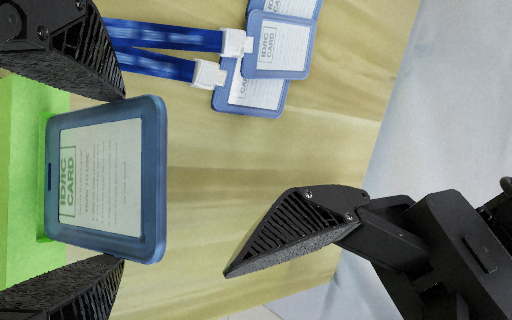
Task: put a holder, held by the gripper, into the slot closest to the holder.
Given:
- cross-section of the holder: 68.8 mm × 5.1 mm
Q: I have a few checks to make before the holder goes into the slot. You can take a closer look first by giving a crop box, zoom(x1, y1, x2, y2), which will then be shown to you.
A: zoom(0, 50, 270, 320)
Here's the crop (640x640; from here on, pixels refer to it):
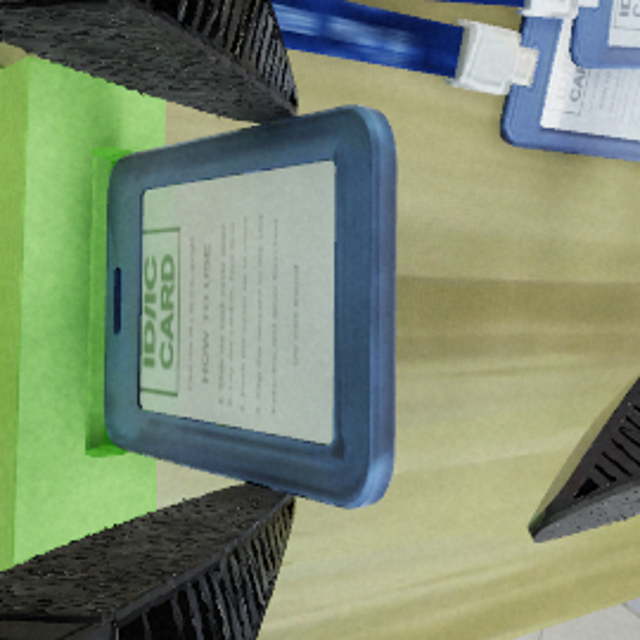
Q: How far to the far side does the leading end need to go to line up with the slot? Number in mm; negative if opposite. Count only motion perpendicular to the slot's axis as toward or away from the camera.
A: 0
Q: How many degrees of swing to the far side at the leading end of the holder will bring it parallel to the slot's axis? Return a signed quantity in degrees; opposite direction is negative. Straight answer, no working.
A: -1
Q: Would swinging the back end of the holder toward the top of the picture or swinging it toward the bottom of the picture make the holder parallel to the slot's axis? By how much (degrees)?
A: 1 degree up
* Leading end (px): [114, 301]
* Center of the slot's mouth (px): [112, 300]
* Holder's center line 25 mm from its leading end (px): [160, 301]
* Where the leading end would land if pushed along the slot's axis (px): [111, 301]
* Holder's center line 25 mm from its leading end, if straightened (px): [161, 299]
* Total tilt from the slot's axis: 1 degree
